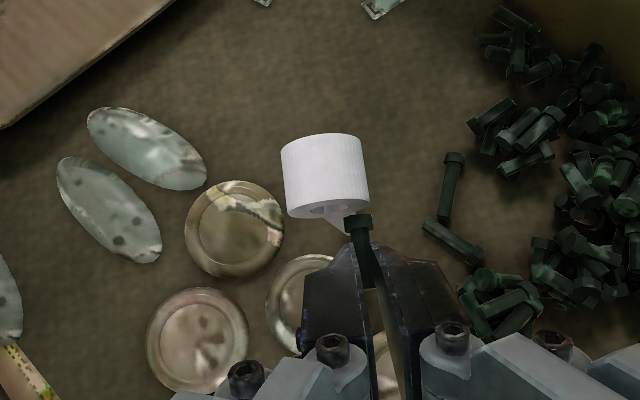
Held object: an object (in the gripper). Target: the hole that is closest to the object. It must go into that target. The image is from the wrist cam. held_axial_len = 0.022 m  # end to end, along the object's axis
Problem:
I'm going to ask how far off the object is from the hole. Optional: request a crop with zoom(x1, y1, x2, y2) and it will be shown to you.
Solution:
zoom(270, 180, 420, 330)
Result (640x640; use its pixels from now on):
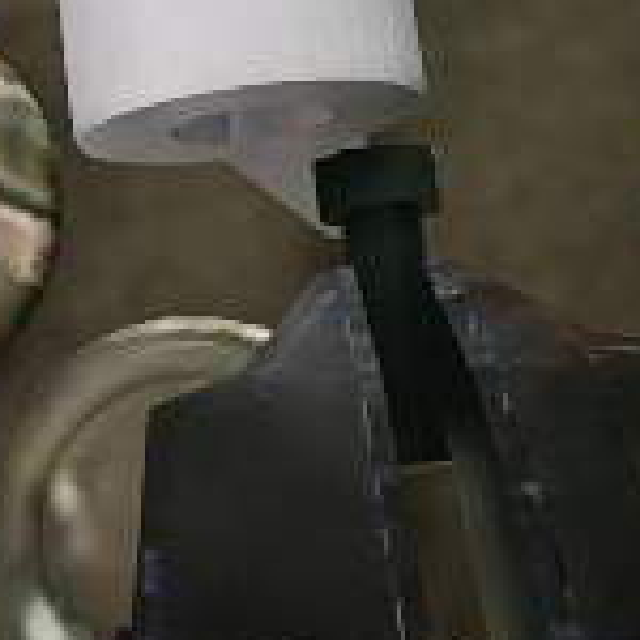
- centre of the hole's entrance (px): (251, 124)
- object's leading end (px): (374, 158)
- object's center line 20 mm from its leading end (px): (409, 443)
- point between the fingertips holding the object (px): (387, 294)
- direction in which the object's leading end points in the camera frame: [-0.10, -0.96, 0.26]
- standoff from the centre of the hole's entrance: 3 mm
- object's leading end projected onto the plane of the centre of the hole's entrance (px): (368, 113)
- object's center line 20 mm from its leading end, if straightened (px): (417, 443)
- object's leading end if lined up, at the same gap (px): (257, 170)
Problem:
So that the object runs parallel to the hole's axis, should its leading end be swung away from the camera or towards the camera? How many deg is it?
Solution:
towards, 2 degrees
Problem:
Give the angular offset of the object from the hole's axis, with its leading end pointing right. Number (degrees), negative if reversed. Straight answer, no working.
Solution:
2
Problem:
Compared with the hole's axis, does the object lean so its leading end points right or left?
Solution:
right
